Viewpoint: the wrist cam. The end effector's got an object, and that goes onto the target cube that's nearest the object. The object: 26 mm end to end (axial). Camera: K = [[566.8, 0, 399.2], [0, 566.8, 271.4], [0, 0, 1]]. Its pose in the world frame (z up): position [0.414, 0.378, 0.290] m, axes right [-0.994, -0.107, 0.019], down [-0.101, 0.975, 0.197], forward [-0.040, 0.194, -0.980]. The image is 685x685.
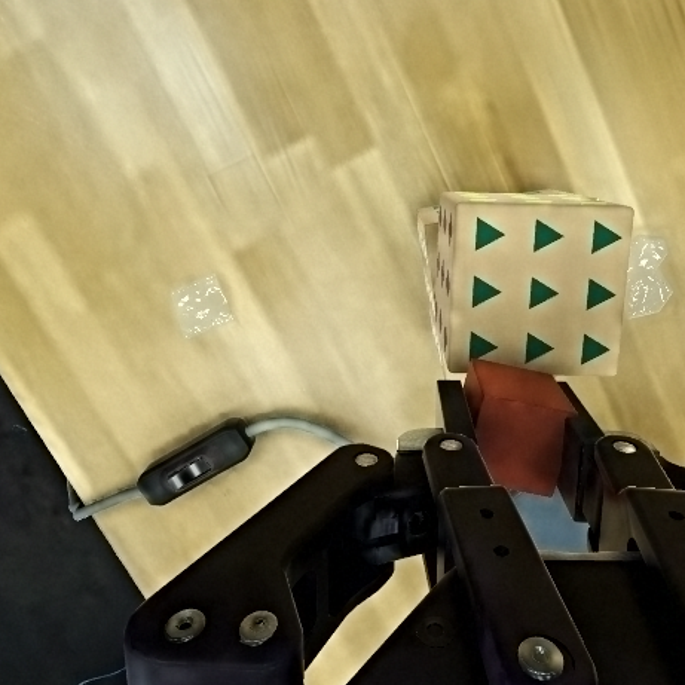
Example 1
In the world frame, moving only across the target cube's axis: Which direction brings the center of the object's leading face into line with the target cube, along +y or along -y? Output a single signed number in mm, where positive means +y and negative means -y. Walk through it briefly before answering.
Move right ≈ 12.0 mm, along [-0.99, -0.11, 0.00]
Move down in the image ≈ -32.3 mm, along [-0.11, 0.99, 0.00]
y: 12.0 × -0.11 + -32.3 × 0.99 = -33.3 mm
Final answer: -33.3
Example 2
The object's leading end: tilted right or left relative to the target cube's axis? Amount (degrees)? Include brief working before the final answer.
Leading end at [501, 402]
20 mm back along its center line: [514, 436]
If it were straight, that would be at [515, 434]
The difference has a component of 1.2 px left
At about 3.72 px/mm, that's 1.2 / 3.72 = 0.3 mm
Its back end leans asin(0.3 / 20) = 1° that way, so its leading end points right
Final answer: 1° right
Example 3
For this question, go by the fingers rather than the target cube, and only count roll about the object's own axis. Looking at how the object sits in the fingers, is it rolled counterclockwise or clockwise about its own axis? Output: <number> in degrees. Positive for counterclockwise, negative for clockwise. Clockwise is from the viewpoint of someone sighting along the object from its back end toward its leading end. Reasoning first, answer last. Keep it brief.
Across its leading end, its midline runs from [460, 394] to [541, 411]
Square in the fingers, that would run from [459, 402] to [542, 403]
So it's rolled about 12° clockwise
Final answer: -12
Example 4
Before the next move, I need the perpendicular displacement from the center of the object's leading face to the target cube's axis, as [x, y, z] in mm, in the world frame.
[-8.5, -33.4, 0.0]
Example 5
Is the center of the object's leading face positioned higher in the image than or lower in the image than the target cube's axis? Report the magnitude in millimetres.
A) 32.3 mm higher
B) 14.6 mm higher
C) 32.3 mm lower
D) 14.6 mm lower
C
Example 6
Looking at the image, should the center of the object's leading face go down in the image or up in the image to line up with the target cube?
up
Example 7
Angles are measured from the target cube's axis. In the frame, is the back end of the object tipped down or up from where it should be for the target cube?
down
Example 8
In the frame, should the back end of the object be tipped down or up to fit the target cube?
up
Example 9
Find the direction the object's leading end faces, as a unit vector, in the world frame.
[-0.01, -0.03, -1.00]
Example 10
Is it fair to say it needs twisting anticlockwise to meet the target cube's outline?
Yes
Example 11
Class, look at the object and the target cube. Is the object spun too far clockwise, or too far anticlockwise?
clockwise
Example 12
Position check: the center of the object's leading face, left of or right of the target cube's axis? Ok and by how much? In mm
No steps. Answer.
12.0 mm left
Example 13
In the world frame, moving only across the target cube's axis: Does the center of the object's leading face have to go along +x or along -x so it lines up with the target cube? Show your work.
Move right ≈ 12.0 mm, along [-0.99, -0.11, 0.00]
Move down in the image ≈ -32.3 mm, along [-0.11, 0.99, 0.00]
x: 12.0 × -0.99 + -32.3 × -0.11 = -8.3 mm
Final answer: -x
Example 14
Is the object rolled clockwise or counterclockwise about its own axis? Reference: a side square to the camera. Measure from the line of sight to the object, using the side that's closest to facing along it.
clockwise
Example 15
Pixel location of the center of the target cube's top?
[540, 293]
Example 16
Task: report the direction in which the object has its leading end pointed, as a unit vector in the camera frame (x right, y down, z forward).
[0.00, -0.23, 0.97]
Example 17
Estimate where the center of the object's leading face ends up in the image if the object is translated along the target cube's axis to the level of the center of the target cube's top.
[496, 393]
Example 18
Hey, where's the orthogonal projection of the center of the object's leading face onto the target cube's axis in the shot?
[546, 298]
